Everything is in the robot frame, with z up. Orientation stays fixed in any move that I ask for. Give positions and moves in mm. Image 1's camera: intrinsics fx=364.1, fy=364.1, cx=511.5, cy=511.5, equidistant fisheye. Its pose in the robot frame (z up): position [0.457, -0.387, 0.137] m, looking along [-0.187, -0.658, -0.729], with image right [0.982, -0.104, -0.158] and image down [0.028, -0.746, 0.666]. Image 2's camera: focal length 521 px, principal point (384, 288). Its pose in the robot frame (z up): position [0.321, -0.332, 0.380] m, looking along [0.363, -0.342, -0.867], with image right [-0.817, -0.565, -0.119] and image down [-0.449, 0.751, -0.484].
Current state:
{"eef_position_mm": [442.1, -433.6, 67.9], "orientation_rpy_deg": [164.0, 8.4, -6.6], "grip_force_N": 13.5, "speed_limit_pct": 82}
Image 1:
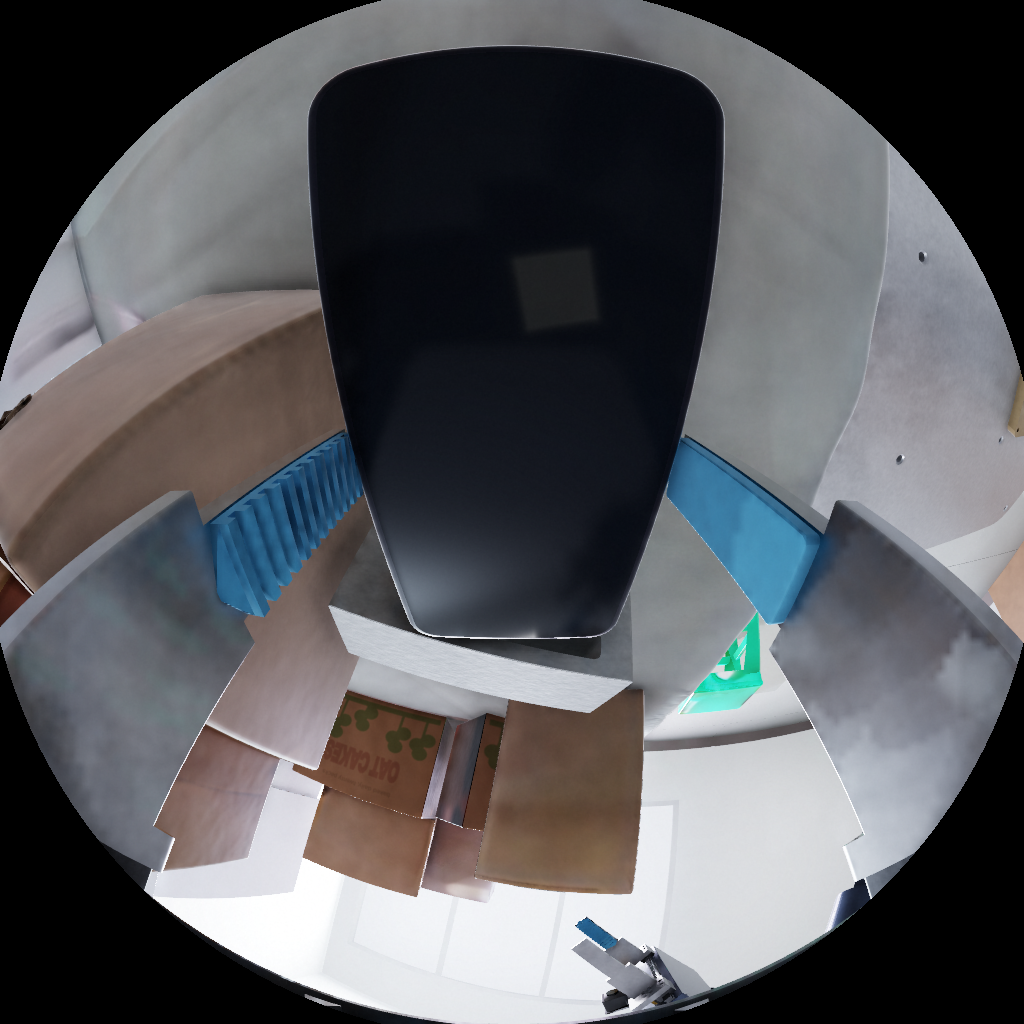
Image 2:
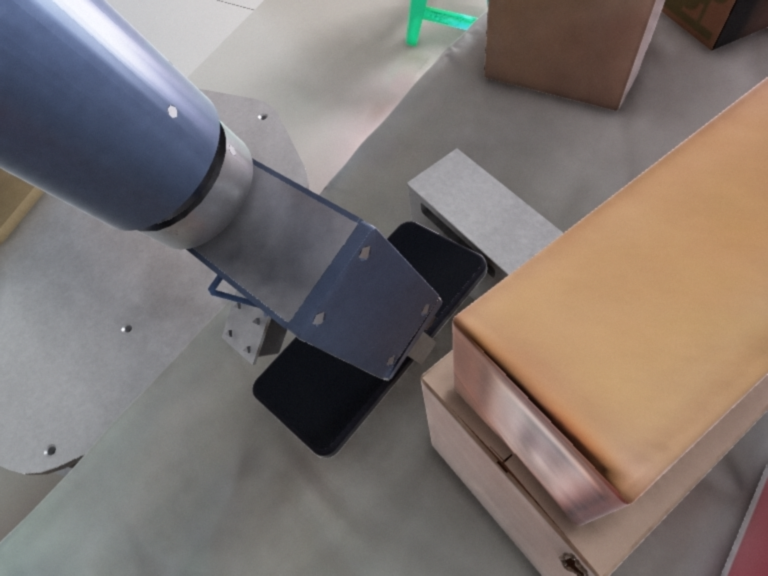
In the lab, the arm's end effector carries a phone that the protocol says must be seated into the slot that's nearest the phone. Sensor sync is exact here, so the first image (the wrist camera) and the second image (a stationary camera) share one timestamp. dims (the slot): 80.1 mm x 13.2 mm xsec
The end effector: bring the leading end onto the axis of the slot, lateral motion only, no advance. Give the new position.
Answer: [441.6, -433.5, 63.0]
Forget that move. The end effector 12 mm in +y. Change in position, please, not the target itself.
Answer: [0.0, 12.0, 0.0]
